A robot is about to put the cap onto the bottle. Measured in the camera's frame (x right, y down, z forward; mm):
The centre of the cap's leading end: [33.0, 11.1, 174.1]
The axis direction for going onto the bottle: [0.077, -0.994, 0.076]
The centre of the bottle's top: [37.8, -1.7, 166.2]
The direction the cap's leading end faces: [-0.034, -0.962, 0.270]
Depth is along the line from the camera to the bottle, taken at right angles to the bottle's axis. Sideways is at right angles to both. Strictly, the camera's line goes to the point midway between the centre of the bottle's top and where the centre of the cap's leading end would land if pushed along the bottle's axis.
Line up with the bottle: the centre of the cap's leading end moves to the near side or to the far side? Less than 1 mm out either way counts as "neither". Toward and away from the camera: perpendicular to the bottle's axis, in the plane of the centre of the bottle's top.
Near side
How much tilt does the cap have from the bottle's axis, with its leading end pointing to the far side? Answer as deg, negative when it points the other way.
10
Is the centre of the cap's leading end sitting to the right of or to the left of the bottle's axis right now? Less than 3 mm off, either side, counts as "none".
Left
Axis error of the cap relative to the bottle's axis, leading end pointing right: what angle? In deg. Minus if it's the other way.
-8
